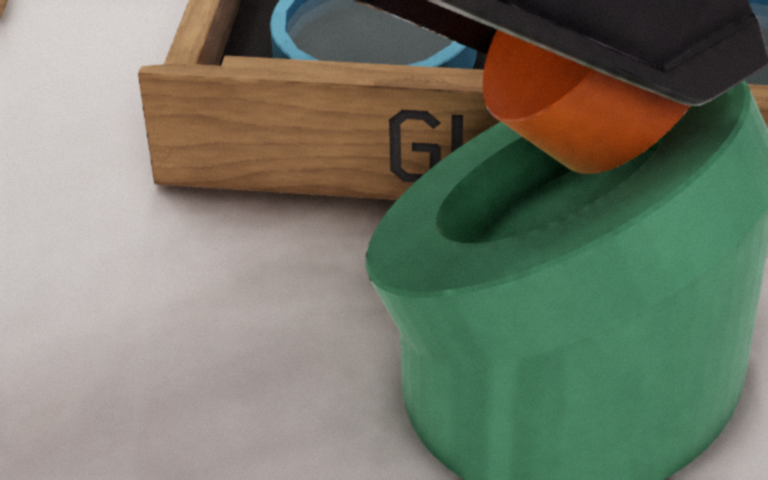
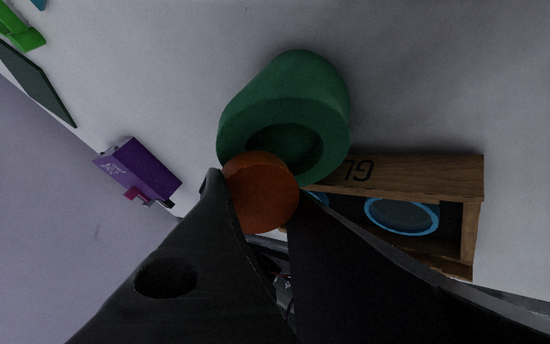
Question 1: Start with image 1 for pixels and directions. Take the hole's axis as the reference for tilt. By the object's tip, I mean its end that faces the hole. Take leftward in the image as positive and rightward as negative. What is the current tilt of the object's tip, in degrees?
-24.4°

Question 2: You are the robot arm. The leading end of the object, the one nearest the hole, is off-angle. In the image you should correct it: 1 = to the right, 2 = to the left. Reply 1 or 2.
2

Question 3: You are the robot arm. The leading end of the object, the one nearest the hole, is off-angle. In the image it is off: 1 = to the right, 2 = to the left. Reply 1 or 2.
1

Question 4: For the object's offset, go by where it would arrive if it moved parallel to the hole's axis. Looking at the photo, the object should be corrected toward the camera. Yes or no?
No

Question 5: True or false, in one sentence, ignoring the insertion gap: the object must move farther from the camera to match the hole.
True, it must move farther from the camera.

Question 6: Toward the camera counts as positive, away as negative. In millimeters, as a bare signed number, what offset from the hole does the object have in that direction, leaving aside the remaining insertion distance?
1.2

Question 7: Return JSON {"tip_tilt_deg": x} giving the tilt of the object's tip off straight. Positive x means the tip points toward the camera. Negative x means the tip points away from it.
{"tip_tilt_deg": -11.7}

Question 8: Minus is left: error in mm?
18.6 mm

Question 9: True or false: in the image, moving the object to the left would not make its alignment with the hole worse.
True

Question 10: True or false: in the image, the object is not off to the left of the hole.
True
